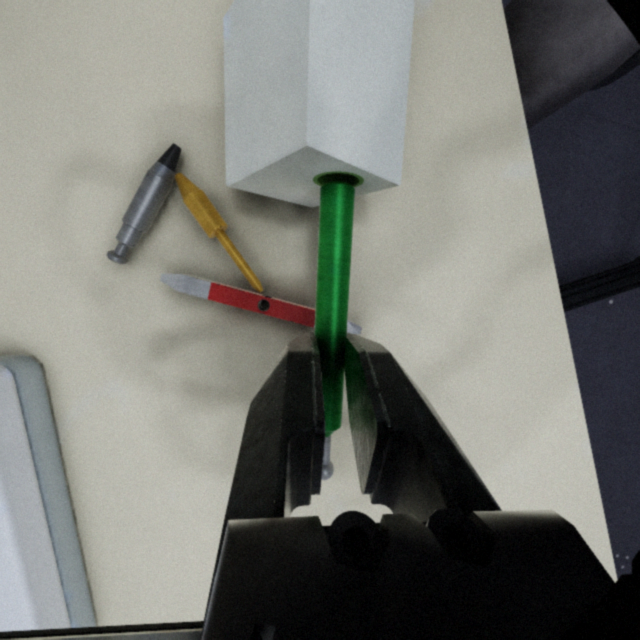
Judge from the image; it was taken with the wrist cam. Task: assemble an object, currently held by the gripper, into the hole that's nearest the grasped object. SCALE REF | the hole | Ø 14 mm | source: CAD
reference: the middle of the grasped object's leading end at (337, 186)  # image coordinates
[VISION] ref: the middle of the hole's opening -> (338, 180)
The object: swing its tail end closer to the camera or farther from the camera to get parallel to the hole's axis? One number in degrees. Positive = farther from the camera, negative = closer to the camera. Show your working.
Leading end at (337, 186)
50 mm back along its center line: (330, 329)
If it were straight, that would be at (331, 329)
The difference has a component of 0.3 px closer to the camera
At about 0.5 px/mm, that's 0.3 / 0.5 = 0.6 mm
Its tail end leans asin(0.6 / 50) = 1° that way, so its leading end points farther from the camera
So: 1
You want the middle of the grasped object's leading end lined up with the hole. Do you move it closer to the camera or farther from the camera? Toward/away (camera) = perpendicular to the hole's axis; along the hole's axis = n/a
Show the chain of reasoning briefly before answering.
Leading end at (337, 186), hole at (338, 180)
Gap along the axis ≈ 1.0 mm
Pushed straight in, it lands at (337, 183)
Its miss has a component of 2.6 px farther from the camera
Scale that way ≈ 0.99 px/mm
Offset = 2.6 / 0.99 = 2.6 mm
So: Closer
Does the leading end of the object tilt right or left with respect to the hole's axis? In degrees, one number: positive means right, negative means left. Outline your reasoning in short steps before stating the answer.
Leading end at (337, 186)
50 mm back along its center line: (330, 329)
If it were straight, that would be at (331, 329)
The difference has a component of 0.9 px left
At about 2.7 px/mm, that's 0.9 / 2.7 = 0.3 mm
Its tail end leans asin(0.3 / 50) = 0° that way
So: 0
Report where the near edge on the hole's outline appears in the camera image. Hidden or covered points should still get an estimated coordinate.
(338, 173)
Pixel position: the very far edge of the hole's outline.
(337, 187)
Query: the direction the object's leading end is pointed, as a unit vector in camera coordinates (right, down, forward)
[0.04, -0.99, -0.14]
